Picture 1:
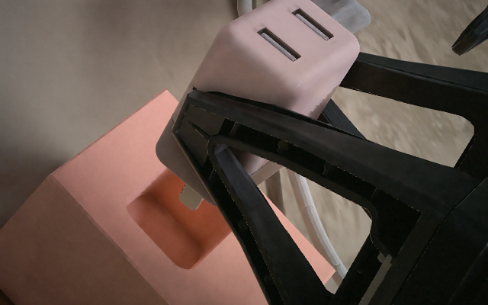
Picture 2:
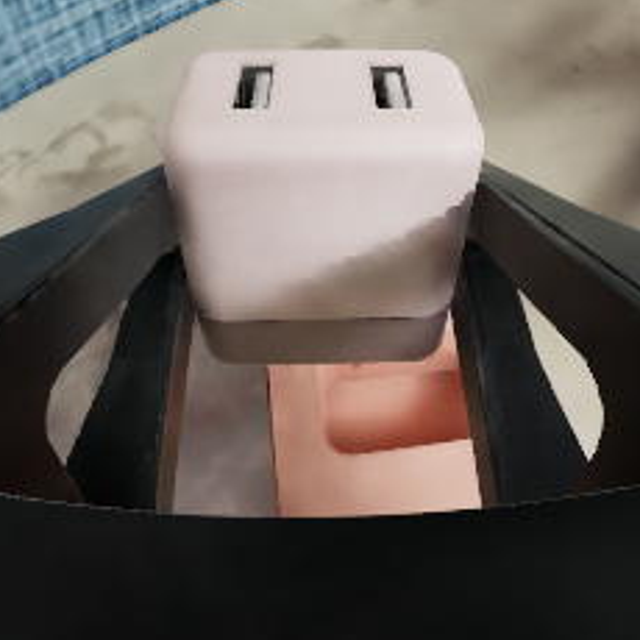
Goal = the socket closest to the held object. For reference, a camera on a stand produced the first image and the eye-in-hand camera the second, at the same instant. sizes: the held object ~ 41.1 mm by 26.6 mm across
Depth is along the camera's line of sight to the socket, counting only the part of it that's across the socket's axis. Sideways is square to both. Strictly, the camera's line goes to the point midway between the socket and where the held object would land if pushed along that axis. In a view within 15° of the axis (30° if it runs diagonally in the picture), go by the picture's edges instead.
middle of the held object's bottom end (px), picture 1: (198, 196)
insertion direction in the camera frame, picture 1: [-0.56, 0.54, 0.63]
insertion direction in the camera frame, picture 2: [-0.05, 0.60, 0.80]
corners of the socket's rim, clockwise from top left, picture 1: (118, 204), (192, 142), (254, 209), (185, 276)
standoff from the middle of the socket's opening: 23.6 mm
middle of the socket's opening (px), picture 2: (411, 388)
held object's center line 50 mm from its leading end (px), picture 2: (321, 155)
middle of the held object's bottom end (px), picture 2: (323, 360)
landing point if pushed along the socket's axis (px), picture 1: (155, 238)

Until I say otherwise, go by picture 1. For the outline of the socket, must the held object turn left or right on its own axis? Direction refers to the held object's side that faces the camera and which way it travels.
right

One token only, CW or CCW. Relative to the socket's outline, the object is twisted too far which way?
CW
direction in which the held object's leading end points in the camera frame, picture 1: [-0.42, 0.69, 0.58]

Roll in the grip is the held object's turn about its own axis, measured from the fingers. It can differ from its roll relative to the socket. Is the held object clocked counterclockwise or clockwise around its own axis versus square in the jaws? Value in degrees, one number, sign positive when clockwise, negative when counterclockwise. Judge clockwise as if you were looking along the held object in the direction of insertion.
-1

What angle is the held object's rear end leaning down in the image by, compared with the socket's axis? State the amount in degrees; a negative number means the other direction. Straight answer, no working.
-12
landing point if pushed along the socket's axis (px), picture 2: (326, 399)

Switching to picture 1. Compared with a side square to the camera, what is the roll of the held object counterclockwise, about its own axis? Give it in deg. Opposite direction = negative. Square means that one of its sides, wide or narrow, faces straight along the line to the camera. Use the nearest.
-15
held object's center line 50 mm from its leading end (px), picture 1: (276, 67)
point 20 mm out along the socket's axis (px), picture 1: (225, 172)

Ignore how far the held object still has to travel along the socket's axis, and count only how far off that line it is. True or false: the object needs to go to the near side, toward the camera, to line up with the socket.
False
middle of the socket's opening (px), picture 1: (189, 206)
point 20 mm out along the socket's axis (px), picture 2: (420, 355)
